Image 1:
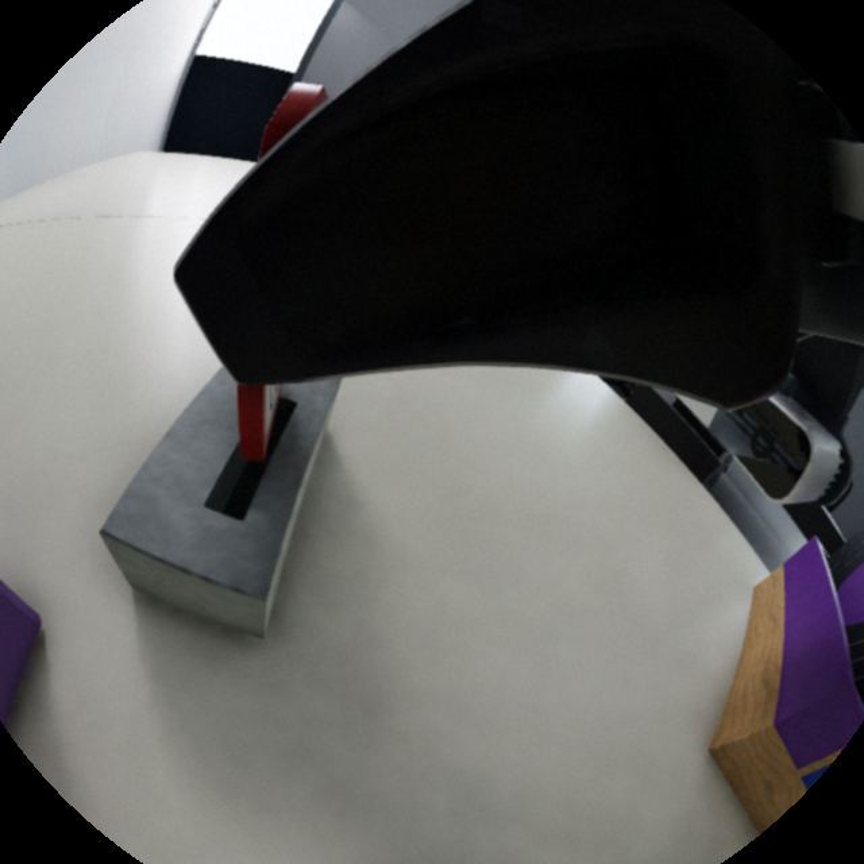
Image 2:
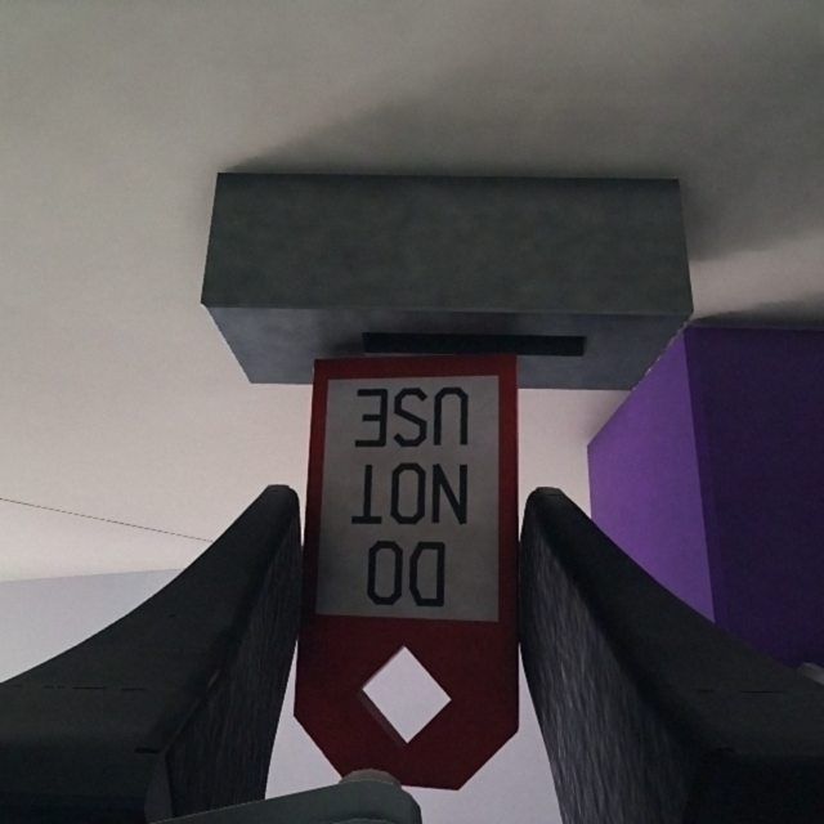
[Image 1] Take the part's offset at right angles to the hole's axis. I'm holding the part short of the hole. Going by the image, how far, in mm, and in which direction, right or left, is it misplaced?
1 mm, right
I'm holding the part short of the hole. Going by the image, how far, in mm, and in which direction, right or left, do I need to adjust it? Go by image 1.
1 mm, left
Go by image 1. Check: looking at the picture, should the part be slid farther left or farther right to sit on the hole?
Farther left
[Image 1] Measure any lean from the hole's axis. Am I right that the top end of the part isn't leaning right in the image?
Yes
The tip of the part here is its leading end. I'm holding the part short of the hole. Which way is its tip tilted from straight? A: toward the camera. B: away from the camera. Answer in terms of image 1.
A
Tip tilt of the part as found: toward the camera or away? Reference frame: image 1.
As found, the tip is tilted 2° toward the camera.
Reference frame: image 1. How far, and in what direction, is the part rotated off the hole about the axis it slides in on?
11 degrees counterclockwise
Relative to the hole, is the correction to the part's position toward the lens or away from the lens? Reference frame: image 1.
Toward the lens
